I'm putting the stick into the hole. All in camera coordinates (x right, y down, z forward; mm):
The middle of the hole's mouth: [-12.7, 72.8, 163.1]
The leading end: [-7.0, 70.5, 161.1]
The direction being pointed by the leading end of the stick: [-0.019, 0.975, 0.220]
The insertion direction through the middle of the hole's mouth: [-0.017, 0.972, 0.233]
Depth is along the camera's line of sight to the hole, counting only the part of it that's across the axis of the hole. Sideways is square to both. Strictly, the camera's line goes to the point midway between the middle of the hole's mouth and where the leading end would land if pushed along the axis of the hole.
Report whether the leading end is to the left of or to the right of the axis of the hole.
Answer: Right
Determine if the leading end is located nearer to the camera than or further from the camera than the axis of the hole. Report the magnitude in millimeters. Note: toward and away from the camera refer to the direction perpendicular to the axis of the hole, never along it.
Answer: Nearer, 1.8 mm
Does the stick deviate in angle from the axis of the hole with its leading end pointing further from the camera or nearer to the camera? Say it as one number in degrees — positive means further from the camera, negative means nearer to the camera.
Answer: -1
